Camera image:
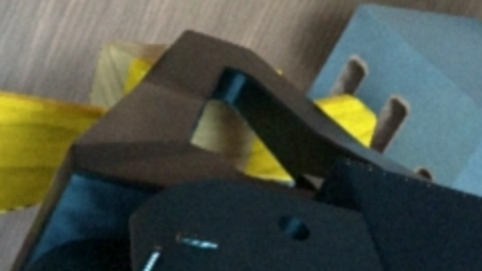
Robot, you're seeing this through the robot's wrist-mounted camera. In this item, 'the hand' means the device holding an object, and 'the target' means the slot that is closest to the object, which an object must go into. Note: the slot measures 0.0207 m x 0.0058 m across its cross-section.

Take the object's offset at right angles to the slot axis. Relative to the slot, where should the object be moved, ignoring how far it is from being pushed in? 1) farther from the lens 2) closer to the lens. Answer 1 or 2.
2
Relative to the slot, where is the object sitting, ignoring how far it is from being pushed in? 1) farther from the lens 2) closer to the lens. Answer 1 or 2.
1
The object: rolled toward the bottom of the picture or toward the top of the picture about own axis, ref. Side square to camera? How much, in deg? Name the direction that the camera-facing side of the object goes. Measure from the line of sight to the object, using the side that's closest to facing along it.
down, 23°
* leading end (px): [365, 139]
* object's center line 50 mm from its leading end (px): [182, 146]
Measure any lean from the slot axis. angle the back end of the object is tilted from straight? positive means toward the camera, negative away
-4°
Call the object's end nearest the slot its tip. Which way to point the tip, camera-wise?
Away from the camera.
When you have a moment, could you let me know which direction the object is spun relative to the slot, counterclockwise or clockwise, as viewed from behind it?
Counterclockwise
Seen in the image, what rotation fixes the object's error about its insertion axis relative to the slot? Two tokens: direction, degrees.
clockwise 18
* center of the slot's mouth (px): [378, 139]
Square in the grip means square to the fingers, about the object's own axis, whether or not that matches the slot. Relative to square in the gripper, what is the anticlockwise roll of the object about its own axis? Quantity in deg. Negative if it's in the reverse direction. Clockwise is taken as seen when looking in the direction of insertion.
18
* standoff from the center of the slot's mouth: 2.8 mm
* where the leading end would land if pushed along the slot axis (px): [372, 138]
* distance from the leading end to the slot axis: 1.7 mm
